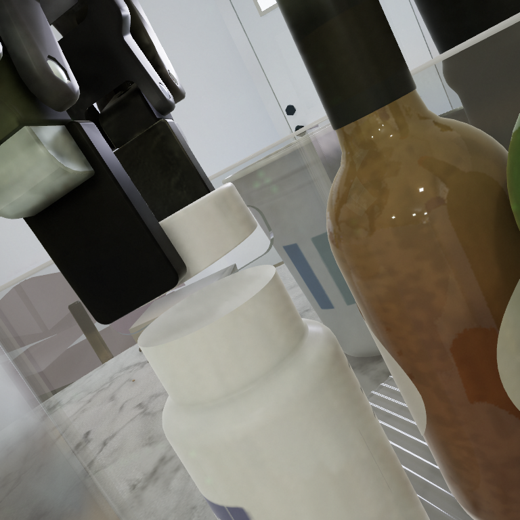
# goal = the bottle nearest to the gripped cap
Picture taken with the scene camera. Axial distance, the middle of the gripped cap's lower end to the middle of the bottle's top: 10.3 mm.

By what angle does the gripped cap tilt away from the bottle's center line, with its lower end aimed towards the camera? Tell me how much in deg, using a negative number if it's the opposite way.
1
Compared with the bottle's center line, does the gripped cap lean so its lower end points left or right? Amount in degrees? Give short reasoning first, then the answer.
Lower end at [181, 270]
10 mm back along its center line: [161, 238]
If it were straight, that would be at [162, 237]
The difference has a component of 1.6 px left
At about 3.92 px/mm, that's 1.6 / 3.92 = 0.4 mm
Its upper end leans asin(0.4 / 10) = 2° that way, so its lower end points right
So: 2° right
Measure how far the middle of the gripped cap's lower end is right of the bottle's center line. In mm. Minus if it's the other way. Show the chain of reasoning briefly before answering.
Lower end at [181, 270], bottle at [206, 302]
Gap along the axis ≈ 10.3 mm
Pushed straight on, it lands at [200, 304]
Its miss has a component of 6.4 px left
Scale that way ≈ 3.82 px/mm
Offset = 6.4 / 3.82 = 1.7 mm
So: -1.7
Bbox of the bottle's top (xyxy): [137, 263, 274, 346]
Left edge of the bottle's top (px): [136, 341]
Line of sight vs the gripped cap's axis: 84°
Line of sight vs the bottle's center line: 77°
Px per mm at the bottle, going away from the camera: 0.8
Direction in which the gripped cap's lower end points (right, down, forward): [0.50, 0.85, 0.18]
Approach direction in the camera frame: [0.46, 0.87, 0.20]
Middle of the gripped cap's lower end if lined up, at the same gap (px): [187, 268]
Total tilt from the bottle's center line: 3°
